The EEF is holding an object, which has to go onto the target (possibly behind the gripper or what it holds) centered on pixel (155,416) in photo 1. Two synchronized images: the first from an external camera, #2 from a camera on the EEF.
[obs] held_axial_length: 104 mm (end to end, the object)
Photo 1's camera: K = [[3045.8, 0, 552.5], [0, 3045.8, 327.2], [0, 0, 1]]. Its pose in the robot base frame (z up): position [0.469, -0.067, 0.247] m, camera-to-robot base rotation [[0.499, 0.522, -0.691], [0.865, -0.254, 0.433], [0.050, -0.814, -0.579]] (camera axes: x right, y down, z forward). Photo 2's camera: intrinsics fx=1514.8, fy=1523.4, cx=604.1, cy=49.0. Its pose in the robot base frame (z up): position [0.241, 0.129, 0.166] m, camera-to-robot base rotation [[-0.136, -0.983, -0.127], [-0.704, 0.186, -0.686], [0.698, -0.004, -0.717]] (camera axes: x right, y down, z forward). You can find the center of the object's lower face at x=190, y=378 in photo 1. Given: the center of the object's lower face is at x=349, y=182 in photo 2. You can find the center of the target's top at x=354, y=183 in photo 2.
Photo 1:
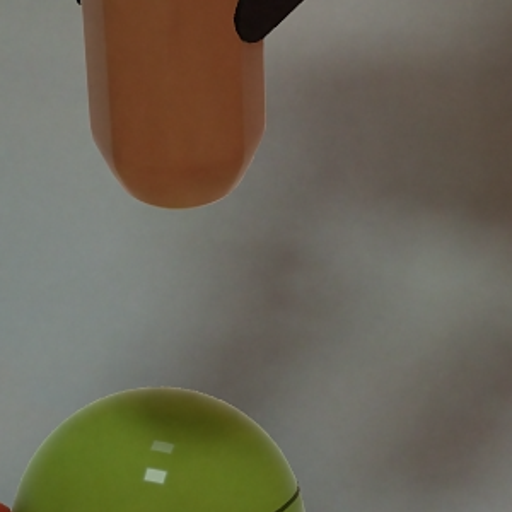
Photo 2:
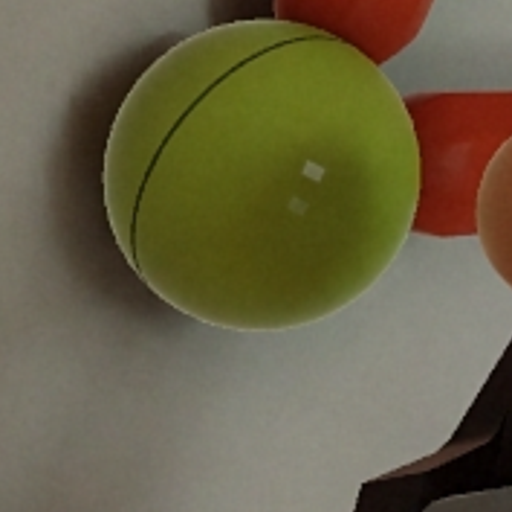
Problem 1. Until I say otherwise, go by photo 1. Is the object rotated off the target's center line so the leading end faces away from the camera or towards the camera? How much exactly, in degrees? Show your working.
If it were straight, the object would be seen about 54° from end-on
It's seen about 55° from end-on
Its back end leans 55 - 54 = 1° away from the camera, so its leading end points towards the camera
Answer: 1° towards

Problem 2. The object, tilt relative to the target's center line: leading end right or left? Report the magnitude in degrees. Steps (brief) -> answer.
Leading end at x=190, y=378
30 mm back along its center line: x=180, y=152
If it were straight, that would be at x=185, y=155
The difference has a component of 5.2 px left
At about 9.32 px/mm, that's 5.2 / 9.32 = 0.6 mm
Its back end leans asin(0.6 / 30) = 1° that way, so its leading end points right
Answer: 1° right

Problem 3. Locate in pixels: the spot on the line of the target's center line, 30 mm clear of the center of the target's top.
x=148, y=196

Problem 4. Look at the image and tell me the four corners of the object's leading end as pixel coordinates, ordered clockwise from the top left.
x=71, y=355, x=237, y=310, x=311, y=403, x=140, y=452

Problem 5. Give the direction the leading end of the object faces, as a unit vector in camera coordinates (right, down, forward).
[-0.03, 0.82, 0.57]

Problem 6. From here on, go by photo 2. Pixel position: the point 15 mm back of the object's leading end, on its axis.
x=444, y=194

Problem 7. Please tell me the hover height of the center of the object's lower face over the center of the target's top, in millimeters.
5.1

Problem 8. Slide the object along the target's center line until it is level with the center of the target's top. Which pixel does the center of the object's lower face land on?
x=321, y=179

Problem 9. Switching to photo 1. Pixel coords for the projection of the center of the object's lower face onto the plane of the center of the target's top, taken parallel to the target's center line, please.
x=191, y=414
